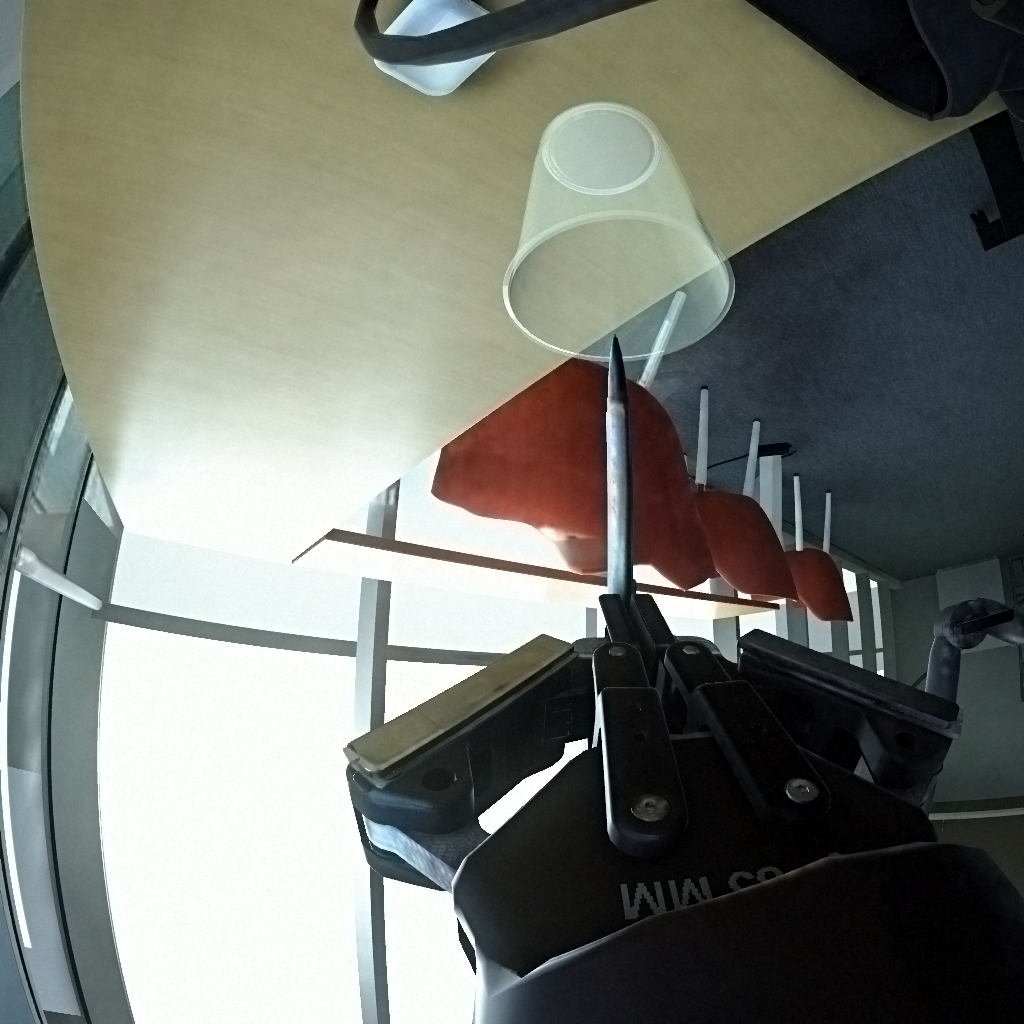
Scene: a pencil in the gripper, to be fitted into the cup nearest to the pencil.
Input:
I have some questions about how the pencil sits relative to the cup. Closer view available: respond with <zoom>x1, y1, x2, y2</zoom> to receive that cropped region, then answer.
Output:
<zoom>400, 50, 830, 480</zoom>
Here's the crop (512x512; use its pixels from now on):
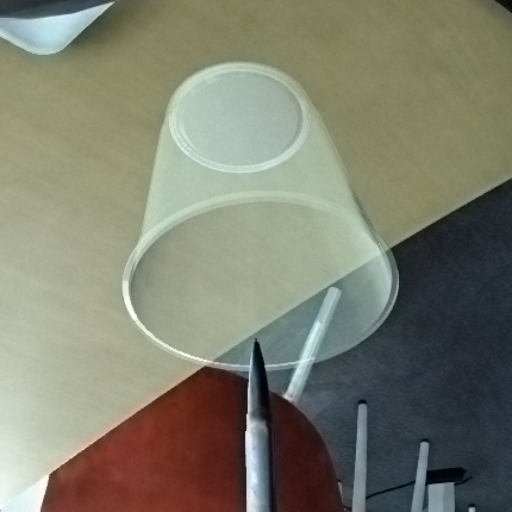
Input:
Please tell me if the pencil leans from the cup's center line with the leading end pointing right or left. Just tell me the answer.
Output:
right
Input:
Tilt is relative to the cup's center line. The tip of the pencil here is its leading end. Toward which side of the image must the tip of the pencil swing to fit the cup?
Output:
Left
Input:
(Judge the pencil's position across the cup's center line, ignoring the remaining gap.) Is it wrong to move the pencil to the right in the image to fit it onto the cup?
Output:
No
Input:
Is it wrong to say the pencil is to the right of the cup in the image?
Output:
Yes
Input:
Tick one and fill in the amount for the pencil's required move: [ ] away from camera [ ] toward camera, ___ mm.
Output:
Away from camera, 6.3 mm
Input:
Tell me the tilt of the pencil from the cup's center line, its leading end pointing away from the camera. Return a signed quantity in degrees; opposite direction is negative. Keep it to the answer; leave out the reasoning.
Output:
-12
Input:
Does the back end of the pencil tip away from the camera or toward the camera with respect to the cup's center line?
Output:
away
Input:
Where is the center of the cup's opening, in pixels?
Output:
(262, 296)
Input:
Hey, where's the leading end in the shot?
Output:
(255, 338)
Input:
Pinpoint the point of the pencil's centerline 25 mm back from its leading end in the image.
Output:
(259, 412)
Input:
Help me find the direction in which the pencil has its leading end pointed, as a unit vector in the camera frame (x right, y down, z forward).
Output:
[0.02, -0.99, 0.10]
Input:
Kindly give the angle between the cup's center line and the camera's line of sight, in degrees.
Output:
49°
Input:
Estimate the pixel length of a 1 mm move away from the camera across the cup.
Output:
1.9
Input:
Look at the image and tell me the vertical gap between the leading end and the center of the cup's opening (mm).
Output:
22.9 mm
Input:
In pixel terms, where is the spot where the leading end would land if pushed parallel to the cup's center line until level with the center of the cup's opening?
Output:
(250, 285)
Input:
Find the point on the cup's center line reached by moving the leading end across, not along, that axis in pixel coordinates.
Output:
(268, 349)
